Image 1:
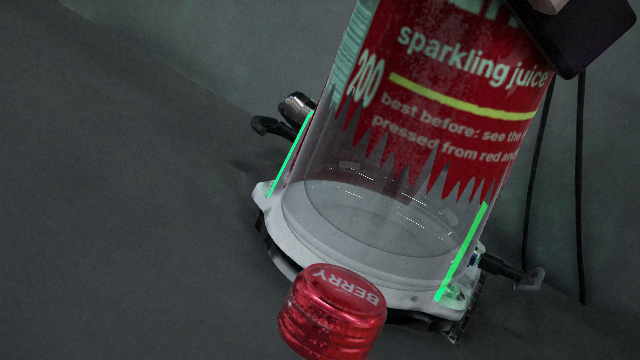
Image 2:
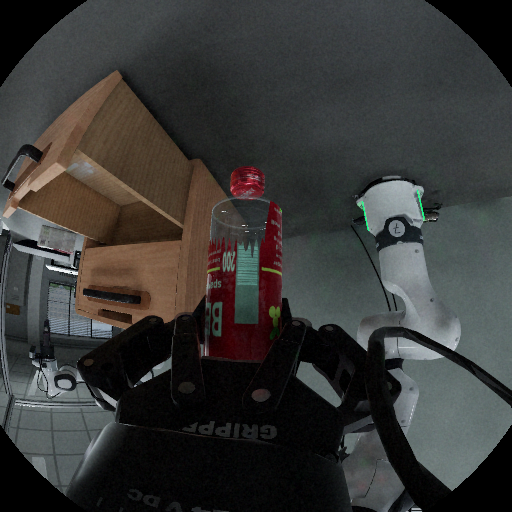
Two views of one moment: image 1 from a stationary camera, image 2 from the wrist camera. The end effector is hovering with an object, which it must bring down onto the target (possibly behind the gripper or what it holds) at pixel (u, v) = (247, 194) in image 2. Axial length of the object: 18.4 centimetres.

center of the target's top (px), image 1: (346, 285)
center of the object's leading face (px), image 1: (368, 242)
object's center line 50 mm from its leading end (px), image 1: (437, 76)
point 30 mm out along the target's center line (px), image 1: (390, 193)
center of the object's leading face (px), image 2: (246, 210)
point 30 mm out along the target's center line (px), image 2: (245, 228)
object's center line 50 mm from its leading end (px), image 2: (244, 273)
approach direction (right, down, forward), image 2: [0.02, -0.97, 0.23]
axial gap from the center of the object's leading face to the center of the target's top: 14 mm
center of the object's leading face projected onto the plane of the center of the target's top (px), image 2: (247, 194)
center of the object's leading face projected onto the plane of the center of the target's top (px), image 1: (348, 285)
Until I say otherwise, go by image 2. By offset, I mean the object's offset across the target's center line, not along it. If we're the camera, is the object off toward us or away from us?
away from us
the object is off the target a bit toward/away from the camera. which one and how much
away, 1 mm
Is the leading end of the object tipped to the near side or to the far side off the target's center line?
far side
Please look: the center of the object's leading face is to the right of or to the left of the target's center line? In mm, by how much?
0 mm
